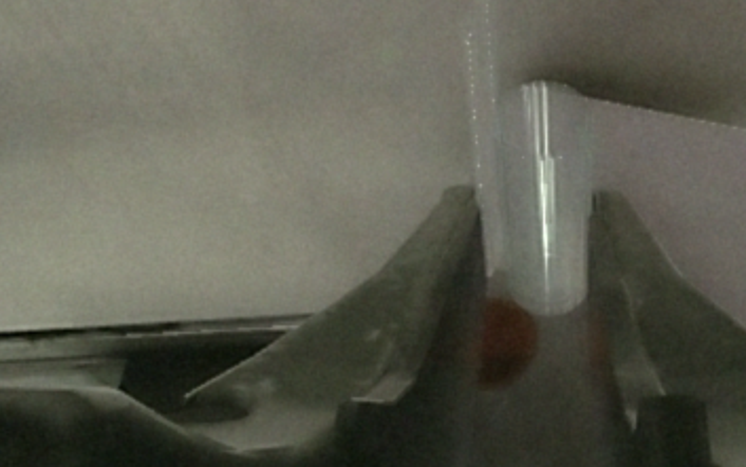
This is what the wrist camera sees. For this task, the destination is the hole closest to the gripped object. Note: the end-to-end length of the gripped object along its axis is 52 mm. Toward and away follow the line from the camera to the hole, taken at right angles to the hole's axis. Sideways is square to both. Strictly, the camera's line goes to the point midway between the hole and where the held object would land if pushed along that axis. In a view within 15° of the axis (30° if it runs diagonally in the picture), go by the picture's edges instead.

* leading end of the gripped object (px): (538,275)
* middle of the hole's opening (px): (477,339)
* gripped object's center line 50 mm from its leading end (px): (527,32)
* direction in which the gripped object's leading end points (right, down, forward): [0.04, 0.68, 0.73]
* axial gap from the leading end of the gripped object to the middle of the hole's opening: 9.2 mm
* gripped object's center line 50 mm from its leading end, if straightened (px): (451,40)
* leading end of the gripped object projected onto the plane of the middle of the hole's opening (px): (549,306)

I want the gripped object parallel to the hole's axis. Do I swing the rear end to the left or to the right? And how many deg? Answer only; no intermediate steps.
left, 9°
